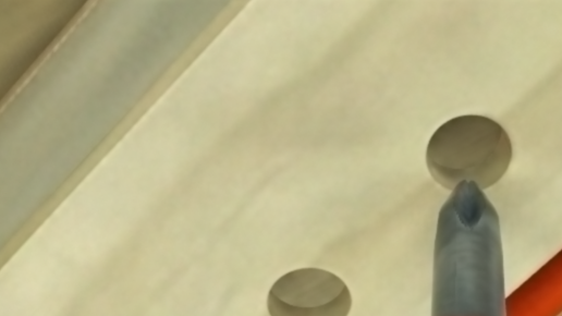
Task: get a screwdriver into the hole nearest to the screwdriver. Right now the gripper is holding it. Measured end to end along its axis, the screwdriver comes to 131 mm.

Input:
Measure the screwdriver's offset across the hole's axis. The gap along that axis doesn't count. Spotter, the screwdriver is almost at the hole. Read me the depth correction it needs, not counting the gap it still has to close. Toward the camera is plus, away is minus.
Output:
-1.5 mm

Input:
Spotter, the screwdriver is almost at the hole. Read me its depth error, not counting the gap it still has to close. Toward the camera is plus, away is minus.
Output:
+1.5 mm

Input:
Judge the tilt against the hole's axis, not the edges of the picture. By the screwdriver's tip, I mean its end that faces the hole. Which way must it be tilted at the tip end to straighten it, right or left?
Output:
left

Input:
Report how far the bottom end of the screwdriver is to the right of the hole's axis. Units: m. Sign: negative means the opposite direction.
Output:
-0.0021

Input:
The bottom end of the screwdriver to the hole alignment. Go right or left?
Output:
Right

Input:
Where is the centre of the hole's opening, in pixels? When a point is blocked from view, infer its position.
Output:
(469, 155)

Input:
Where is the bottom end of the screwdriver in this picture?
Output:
(467, 190)

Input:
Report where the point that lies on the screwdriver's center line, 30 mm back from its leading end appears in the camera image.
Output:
(468, 296)

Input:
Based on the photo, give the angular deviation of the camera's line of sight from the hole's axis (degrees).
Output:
28°

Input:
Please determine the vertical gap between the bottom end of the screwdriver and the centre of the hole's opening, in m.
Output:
0.0136 m

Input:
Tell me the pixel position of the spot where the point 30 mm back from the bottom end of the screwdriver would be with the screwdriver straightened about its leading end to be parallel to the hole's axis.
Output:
(502, 293)

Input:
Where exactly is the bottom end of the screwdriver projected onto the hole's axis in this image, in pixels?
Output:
(482, 194)

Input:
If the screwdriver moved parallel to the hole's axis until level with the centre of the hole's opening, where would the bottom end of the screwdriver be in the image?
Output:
(454, 151)
